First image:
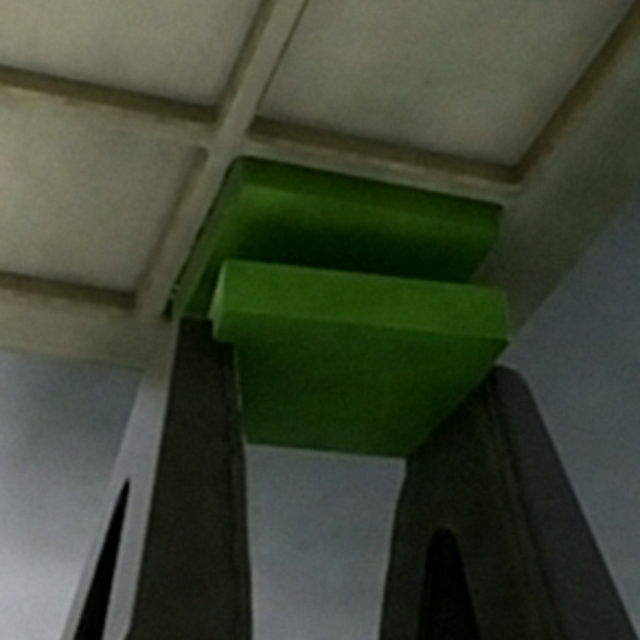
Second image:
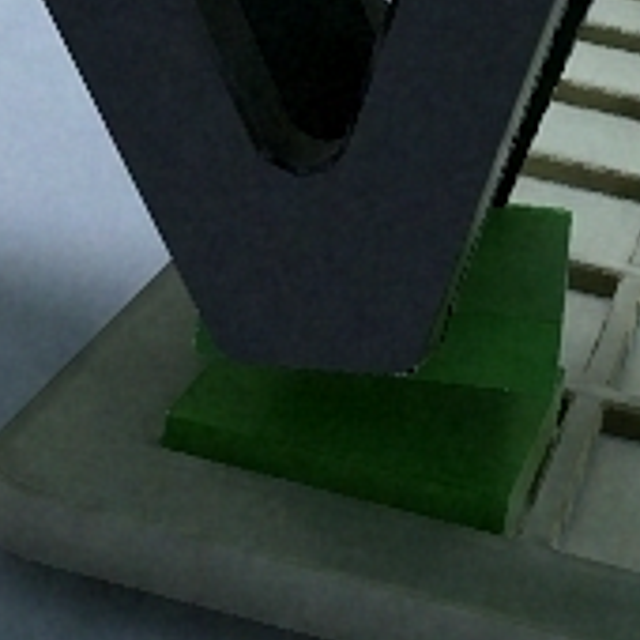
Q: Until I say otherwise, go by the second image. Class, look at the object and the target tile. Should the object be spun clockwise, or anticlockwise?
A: clockwise
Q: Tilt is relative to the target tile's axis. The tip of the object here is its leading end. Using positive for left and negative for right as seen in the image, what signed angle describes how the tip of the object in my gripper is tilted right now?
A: -4.5°
